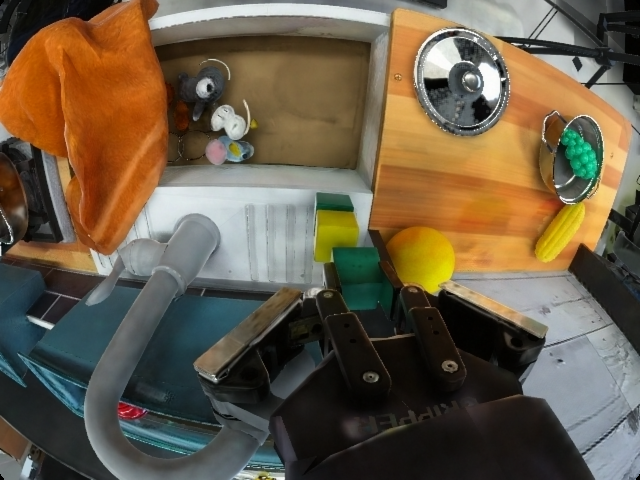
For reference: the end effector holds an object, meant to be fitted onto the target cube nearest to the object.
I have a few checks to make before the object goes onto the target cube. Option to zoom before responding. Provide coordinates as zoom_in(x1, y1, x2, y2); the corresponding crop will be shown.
zoom_in(280, 210, 400, 330)
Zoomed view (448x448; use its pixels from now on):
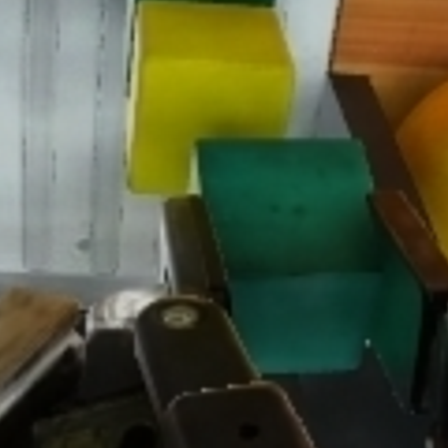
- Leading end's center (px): (267, 194)
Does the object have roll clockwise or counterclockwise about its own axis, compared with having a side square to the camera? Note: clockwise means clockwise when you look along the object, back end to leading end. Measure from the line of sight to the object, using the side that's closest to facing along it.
Clockwise
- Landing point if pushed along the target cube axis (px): (259, 158)
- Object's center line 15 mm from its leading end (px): (278, 259)
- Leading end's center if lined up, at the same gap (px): (216, 171)
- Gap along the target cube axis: 12.1 mm
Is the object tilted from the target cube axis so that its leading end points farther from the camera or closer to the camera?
Closer
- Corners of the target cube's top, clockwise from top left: (139, 61), (298, 71), (274, 203), (127, 196)
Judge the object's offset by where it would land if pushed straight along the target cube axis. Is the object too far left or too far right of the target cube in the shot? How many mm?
Right, 8.3 mm
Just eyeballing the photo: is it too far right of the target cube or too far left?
It's too far right.
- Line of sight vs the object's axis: 50°
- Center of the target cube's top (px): (210, 136)
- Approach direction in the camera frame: [-0.03, -0.50, 0.87]
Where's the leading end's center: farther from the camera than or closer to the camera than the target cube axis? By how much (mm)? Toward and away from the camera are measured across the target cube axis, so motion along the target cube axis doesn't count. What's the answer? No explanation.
6.9 mm farther
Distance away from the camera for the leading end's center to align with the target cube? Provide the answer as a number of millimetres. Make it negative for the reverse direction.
-6.9
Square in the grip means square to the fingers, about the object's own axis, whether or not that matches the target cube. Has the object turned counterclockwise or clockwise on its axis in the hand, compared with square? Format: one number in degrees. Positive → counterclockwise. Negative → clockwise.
-2
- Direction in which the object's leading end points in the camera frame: [-0.05, -0.69, 0.72]
